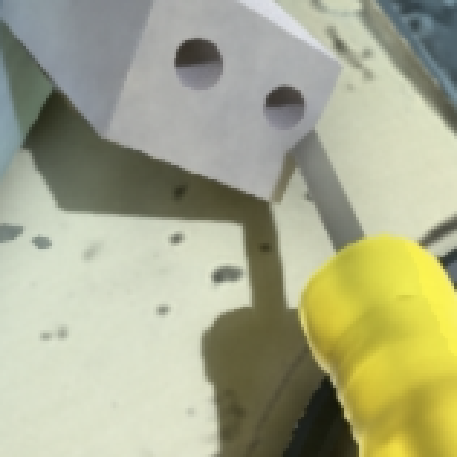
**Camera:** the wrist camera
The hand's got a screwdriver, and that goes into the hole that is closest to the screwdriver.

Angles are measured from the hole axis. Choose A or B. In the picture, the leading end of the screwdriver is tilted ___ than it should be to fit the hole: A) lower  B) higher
B

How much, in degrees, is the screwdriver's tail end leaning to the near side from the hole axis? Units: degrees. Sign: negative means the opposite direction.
9

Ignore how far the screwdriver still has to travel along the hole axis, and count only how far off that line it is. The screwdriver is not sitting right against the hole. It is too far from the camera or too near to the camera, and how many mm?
Too far from the camera, by 4.7 mm.

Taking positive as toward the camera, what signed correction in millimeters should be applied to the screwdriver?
+4.7 mm
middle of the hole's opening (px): [284, 108]
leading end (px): [302, 139]
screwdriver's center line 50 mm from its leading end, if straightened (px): [452, 289]
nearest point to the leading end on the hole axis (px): [292, 116]
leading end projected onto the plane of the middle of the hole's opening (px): [294, 131]
